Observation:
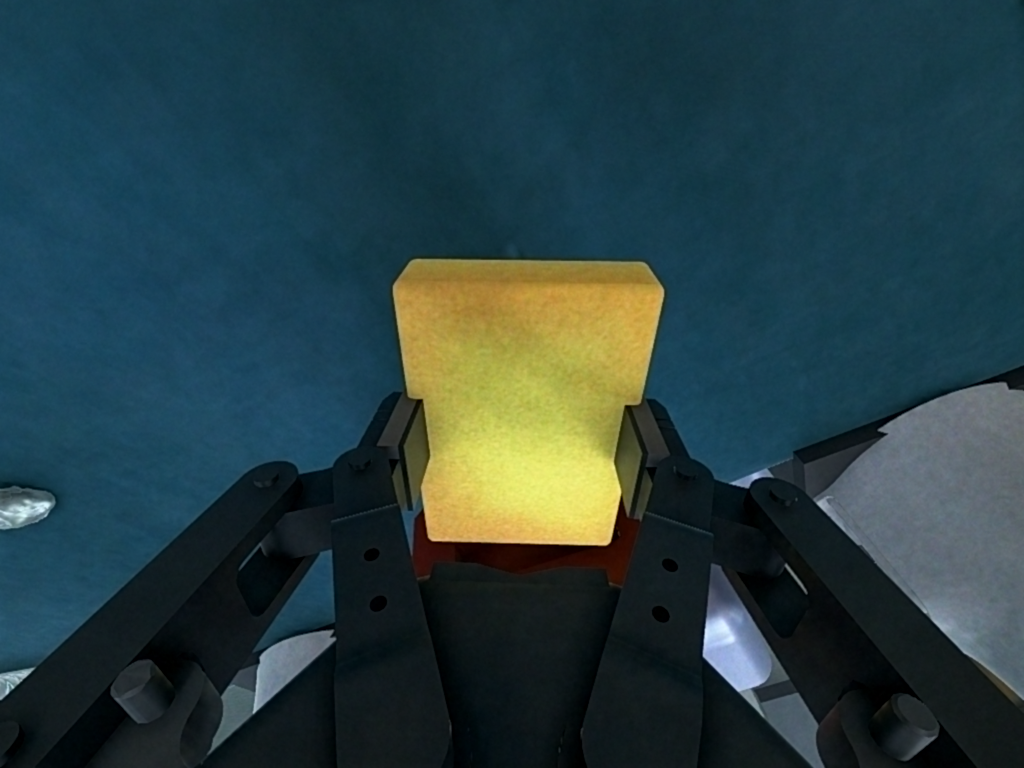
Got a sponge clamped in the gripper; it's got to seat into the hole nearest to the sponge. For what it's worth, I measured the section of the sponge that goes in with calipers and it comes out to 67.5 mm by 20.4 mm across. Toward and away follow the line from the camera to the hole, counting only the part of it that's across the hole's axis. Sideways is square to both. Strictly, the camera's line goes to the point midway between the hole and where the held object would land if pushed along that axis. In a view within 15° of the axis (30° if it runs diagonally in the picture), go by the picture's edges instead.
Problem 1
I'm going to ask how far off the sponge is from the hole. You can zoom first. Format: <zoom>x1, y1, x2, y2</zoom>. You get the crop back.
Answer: <zoom>260, 180, 720, 640</zoom>
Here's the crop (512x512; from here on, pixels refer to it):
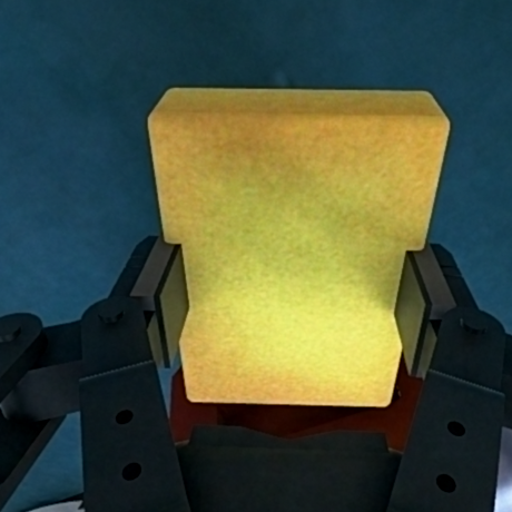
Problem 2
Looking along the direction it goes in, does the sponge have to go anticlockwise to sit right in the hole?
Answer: Yes
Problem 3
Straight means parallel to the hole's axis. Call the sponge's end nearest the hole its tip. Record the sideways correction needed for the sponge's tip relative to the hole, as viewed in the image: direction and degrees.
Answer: Right, 19°
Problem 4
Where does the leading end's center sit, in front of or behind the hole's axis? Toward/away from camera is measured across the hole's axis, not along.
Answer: In front
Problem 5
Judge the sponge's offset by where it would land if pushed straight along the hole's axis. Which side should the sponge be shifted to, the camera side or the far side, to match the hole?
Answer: The far side, 0.8 mm.
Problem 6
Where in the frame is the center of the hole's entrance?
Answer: [303, 401]
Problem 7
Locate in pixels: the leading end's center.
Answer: [288, 381]
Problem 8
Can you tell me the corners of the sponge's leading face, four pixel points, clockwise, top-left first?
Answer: [197, 356], [381, 360], [390, 409], [187, 403]
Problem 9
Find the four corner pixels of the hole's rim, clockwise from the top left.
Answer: [216, 404], [382, 349], [402, 399], [218, 457]
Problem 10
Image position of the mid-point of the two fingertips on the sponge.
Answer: [292, 253]
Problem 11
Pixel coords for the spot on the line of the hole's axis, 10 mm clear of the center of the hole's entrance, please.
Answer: [295, 387]
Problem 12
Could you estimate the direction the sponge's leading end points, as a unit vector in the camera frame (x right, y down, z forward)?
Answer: [0.01, 0.83, 0.56]
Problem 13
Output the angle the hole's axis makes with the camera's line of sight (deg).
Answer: 34 deg
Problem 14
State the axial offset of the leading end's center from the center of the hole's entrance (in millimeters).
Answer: 16.0 mm
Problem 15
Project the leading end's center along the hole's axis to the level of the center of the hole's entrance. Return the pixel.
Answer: [301, 404]
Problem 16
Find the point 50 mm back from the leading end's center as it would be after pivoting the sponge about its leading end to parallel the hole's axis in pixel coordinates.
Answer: [234, 286]
